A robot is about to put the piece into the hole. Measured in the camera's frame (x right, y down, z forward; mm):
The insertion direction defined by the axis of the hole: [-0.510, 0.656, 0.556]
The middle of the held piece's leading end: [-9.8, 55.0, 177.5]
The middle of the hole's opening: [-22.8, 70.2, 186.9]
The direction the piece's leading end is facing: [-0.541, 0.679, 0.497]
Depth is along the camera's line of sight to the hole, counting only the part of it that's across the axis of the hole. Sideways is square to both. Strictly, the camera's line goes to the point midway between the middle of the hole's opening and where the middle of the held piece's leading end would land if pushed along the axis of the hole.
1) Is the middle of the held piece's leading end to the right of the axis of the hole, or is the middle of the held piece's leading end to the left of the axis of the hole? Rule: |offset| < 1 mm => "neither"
neither
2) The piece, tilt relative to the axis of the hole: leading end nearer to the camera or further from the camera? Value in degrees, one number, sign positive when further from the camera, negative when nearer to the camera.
-4
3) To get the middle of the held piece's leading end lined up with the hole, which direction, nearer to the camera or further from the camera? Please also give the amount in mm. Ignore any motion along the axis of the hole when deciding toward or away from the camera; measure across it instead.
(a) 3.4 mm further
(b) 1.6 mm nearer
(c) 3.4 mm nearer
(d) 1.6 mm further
c
